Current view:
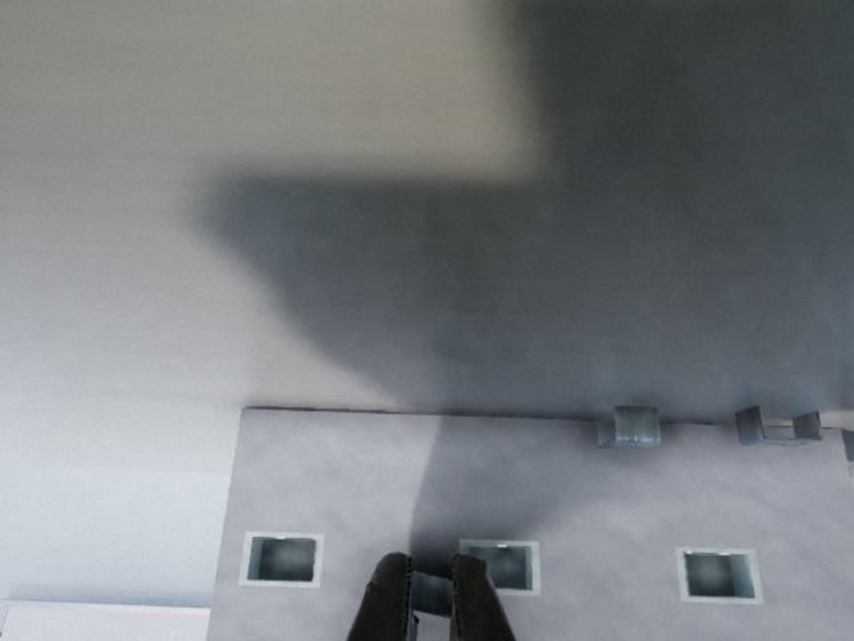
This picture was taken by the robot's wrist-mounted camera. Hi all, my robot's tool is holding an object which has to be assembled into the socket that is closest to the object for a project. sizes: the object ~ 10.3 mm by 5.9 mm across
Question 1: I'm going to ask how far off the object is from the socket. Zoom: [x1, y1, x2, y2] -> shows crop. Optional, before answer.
[270, 251, 660, 641]
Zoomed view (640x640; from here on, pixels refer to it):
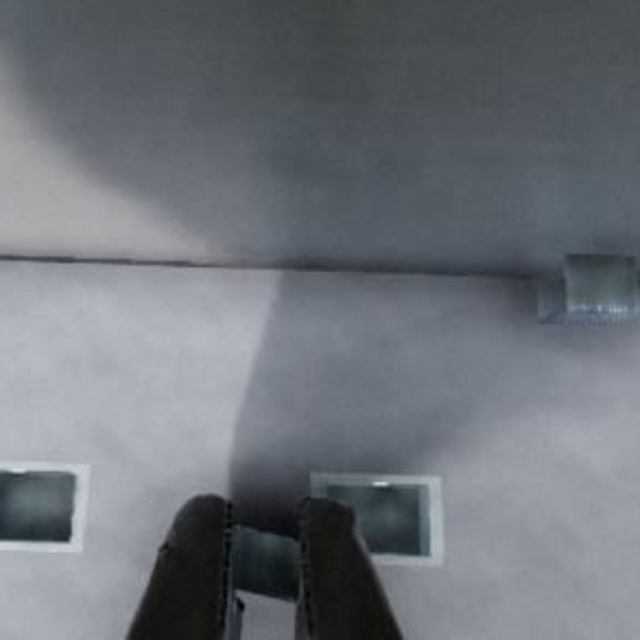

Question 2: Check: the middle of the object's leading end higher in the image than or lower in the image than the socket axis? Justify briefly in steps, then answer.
Leading end at (261, 562), socket at (376, 518)
Gap along the axis ≈ 0.4 mm
Pushed straight in, it lands at (261, 562)
Its miss has a component of 43.6 px toward the bottom of the picture
Scale that way ≈ 10.21 px/mm
Offset = 43.6 / 10.21 = 4.3 mm
Final answer: Lower

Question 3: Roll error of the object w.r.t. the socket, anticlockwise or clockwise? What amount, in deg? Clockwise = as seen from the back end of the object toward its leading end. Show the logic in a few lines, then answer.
Across its leading end, its midline runs from (214, 551) to (309, 573)
Matched to the socket, that would run from (213, 560) to (310, 564)
So it's rolled about 10° clockwise
Final answer: Clockwise, 10°

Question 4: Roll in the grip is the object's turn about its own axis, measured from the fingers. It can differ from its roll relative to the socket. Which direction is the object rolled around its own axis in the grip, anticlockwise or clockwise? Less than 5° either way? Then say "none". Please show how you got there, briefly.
Across its leading end, its midline runs from (214, 551) to (309, 573)
Square in the fingers, that would run from (213, 561) to (310, 563)
So it's rolled about 11° clockwise
Final answer: Clockwise

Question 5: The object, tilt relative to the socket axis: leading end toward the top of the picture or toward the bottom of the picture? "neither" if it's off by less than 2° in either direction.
neither

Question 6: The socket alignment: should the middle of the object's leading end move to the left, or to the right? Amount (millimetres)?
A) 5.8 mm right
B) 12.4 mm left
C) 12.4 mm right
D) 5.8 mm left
C

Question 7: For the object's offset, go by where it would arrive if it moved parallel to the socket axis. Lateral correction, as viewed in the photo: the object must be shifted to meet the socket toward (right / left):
Right
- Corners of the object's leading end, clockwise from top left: (220, 521), (314, 543), (304, 604), (207, 581)
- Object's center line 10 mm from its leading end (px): (262, 566)
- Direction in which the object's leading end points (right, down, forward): [-0.01, 0.38, 0.92]
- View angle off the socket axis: 6°
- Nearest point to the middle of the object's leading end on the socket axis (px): (376, 518)
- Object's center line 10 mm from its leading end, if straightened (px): (262, 567)
